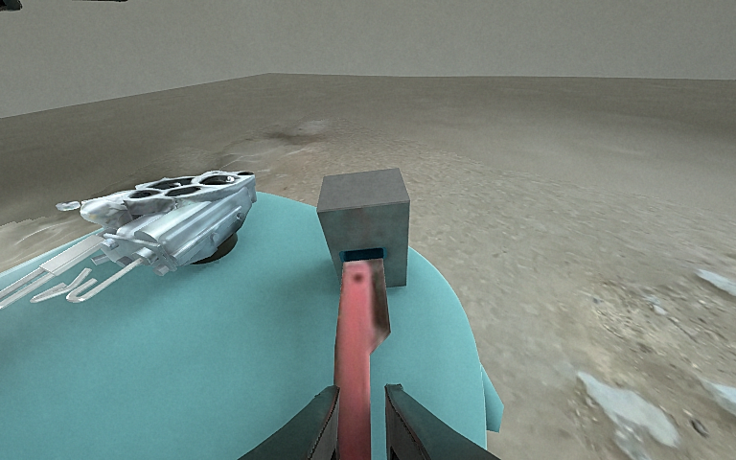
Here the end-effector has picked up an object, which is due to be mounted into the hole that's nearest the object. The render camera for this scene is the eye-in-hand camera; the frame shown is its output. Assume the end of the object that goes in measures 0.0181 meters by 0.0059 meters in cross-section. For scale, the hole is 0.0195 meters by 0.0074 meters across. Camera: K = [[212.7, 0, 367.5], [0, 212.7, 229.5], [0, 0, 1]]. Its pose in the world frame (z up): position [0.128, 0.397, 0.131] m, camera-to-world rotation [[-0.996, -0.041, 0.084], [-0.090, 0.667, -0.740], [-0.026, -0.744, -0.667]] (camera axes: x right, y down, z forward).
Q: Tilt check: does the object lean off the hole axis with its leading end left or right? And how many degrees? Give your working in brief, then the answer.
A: Leading end at (363, 261)
50 mm back along its center line: (367, 405)
If it were straight, that would be at (369, 403)
The difference has a component of 1.5 px left
At about 3.53 px/mm, that's 1.5 / 3.53 = 0.4 mm
Its rear end leans asin(0.4 / 50) = 0° that way
Final answer: 0 degrees
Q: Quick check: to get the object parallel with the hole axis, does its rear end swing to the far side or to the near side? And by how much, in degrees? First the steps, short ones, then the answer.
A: If it were straight, the object would be seen about 50° from end-on
It's seen about 57° from end-on
Its rear end leans 57 - 50 = 7° to the far side, so its leading end points to the near side
Final answer: Near side, 7 degrees
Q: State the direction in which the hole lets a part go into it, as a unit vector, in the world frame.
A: [0.14, -0.99, 0.00]
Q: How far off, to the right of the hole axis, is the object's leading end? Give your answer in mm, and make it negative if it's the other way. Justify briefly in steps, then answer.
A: Leading end at (363, 261), hole at (363, 255)
Gap along the axis ≈ 5.3 mm
Pushed straight in, it lands at (362, 252)
Its miss has a component of 0.4 px left
Scale that way ≈ 2.13 px/mm
Offset = 0.4 / 2.13 = 0.2 mm
Final answer: -0.2
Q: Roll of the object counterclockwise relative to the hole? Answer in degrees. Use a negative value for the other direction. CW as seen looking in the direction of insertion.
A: -4
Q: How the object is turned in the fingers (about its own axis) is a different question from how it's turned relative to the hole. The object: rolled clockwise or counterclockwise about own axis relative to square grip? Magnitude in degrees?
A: Counterclockwise, 3 degrees
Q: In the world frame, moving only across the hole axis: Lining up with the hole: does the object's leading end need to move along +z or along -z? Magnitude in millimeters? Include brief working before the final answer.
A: Move right ≈ 0.2 mm, along [-0.99, -0.14, -0.01]
Move to the far side ≈ 1.7 mm, along [0.01, 0.00, -1.00]
z: 0.2 × -0.01 + 1.7 × -1.0 = -1.7 mm
Final answer: -z, 1.7 mm
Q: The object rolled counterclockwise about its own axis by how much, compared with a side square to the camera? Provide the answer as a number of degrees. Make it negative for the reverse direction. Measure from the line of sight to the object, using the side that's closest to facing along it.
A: +1
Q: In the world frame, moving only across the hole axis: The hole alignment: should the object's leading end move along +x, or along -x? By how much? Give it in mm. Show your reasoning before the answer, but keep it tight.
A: Move right ≈ 0.2 mm, along [-0.99, -0.14, -0.01]
Move to the far side ≈ 1.7 mm, along [0.01, 0.00, -1.00]
x: 0.2 × -0.99 + 1.7 × 0.01 = -0.2 mm
Final answer: -x, 0.2 mm
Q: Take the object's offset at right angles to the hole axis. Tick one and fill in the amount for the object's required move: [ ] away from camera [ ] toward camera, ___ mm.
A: Away from camera, 1.7 mm
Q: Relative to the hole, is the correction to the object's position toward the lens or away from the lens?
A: Away from the lens
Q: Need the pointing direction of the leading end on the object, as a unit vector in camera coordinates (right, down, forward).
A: [-0.04, -0.75, 0.66]
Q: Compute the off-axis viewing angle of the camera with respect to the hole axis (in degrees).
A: 49 degrees
